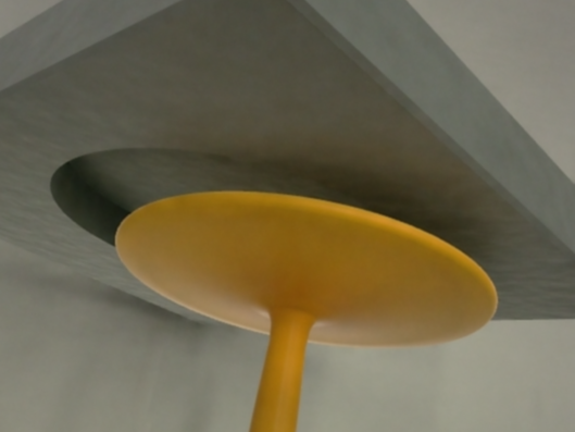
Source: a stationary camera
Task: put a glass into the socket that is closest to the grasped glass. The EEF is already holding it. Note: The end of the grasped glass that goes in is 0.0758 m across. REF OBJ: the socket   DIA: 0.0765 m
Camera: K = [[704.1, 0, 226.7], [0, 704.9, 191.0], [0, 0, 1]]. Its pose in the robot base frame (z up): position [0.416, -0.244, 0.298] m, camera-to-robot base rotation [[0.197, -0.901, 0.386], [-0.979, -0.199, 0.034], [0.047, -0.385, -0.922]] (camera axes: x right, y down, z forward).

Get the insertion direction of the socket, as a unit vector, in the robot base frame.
[1.00, 0.00, 0.00]

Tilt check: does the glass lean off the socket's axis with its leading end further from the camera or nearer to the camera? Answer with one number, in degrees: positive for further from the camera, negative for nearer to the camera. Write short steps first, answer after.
If it were straight, the glass would be seen about 73° from end-on
It's seen about 70° from end-on
Its back end leans 73 - 70 = 3° nearer to the camera, so its leading end points further from the camera
Answer: +3

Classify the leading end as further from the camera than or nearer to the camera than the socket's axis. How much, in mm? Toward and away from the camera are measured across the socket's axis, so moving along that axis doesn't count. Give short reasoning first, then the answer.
Leading end at (298, 278), socket at (223, 233)
Gap along the axis ≈ 8.5 mm
Pushed straight in, it lands at (305, 239)
Its miss has a component of 9.1 px nearer to the camera
Scale that way ≈ 1.59 px/mm
Offset = 9.1 / 1.59 = 5.7 mm
Answer: 5.7 mm nearer

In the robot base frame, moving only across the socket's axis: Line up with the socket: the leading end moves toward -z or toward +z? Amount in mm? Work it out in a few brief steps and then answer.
Move to the right ≈ -17.2 mm, along [0.00, -1.00, 0.03]
Move further from the camera ≈ 5.7 mm, along [0.00, -0.03, -1.00]
z: -17.2 × 0.03 + 5.7 × -1.0 = -6.2 mm
Answer: 6.2 mm -z

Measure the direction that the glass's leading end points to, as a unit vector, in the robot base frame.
[1.00, -0.01, -0.06]

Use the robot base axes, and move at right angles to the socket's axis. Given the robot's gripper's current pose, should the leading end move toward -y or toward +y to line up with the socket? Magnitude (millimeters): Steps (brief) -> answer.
Move to the right ≈ -17.2 mm, along [0.00, -1.00, 0.03]
Move further from the camera ≈ 5.7 mm, along [0.00, -0.03, -1.00]
y: -17.2 × -1.0 + 5.7 × -0.03 = 17.0 mm
Answer: 17.0 mm +y

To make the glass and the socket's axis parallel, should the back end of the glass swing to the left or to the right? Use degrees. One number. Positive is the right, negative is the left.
0

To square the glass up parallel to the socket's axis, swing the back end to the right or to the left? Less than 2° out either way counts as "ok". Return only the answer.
ok

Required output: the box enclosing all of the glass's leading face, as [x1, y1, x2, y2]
[117, 188, 496, 339]

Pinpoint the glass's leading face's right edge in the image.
(485, 316)

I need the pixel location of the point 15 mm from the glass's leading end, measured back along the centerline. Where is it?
(286, 350)

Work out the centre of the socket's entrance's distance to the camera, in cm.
15.3 cm

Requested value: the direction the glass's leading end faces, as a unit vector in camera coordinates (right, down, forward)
[0.20, -0.88, 0.44]

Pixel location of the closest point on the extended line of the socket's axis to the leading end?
(215, 270)

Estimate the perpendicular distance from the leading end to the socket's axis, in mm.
18.1
